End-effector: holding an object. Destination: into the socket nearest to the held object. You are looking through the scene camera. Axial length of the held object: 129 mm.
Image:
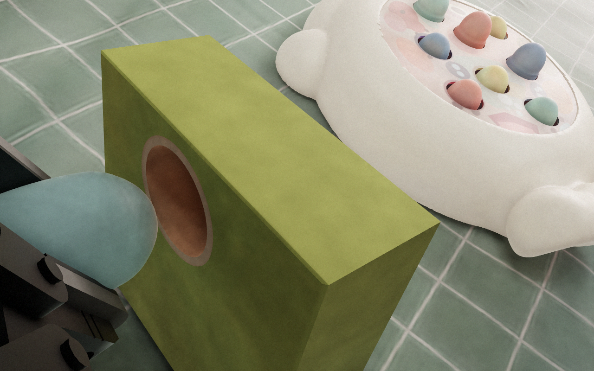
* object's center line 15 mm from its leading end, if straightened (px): [97, 228]
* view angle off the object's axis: 70°
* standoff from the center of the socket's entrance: 5.8 mm
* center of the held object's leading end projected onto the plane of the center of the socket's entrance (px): [170, 203]
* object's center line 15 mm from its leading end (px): [97, 229]
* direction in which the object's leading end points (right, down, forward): [0.76, -0.30, 0.58]
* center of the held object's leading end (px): [151, 210]
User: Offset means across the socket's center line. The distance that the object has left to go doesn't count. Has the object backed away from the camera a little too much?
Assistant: Yes
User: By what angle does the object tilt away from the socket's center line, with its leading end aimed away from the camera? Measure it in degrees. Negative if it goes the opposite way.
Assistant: -1
